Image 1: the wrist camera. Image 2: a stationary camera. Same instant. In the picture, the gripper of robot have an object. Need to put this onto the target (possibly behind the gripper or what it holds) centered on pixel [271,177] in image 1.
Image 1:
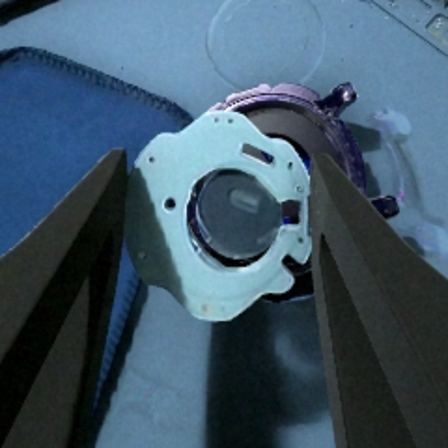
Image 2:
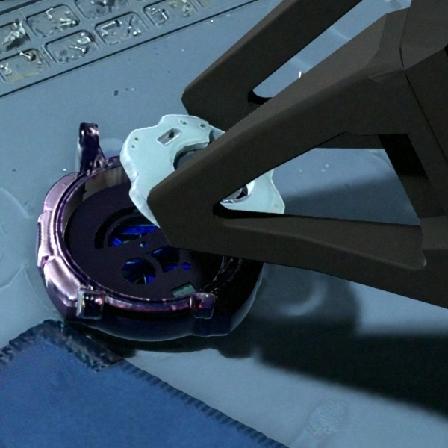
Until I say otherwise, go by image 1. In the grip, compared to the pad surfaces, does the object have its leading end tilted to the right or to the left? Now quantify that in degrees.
Hard to tell from this view: probably between 13° left and 15° right. I'd look again from closer, or from another side.
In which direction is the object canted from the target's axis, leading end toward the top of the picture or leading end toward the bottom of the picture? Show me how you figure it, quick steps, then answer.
Leading end at (219, 208)
10 mm back along its center line: (216, 215)
If it were straight, that would be at (208, 201)
The difference has a component of 14.1 px toward the bottom of the picture
At about 5.71 px/mm, that's 14.1 / 5.71 = 2.5 mm
Its rear end leans asin(2.5 / 10) = 14° that way, so its leading end points toward the top of the picture
Final answer: Up
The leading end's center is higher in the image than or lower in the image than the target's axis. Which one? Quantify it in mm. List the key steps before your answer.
Leading end at (219, 208), target at (271, 177)
Gap along the axis ≈ 33.2 mm
Pushed straight on, it lands at (244, 223)
Its miss has a component of 46.1 px toward the bottom of the picture
Scale that way ≈ 4.04 px/mm
Offset = 46.1 / 4.04 = 11.4 mm
Final answer: Lower, 11.4 mm
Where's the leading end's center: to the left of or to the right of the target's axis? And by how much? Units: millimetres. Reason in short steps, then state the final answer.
Leading end at (219, 208), target at (271, 177)
Gap along the axis ≈ 33.2 mm
Pushed straight on, it lands at (244, 223)
Its miss has a component of 27.5 px to the left
Scale that way ≈ 3.69 px/mm
Offset = 27.5 / 3.69 = 7.5 mm
Final answer: Left, 7.5 mm
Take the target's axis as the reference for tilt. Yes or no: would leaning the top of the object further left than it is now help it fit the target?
yes
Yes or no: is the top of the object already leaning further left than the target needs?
no
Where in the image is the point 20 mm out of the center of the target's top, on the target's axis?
(261, 162)
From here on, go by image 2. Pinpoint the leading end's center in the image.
(200, 187)
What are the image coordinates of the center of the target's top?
(143, 244)
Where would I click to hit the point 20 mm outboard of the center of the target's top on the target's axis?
(152, 189)
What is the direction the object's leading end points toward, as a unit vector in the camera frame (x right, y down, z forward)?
[-0.36, 0.65, 0.67]
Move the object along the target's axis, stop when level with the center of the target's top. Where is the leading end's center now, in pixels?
(184, 278)
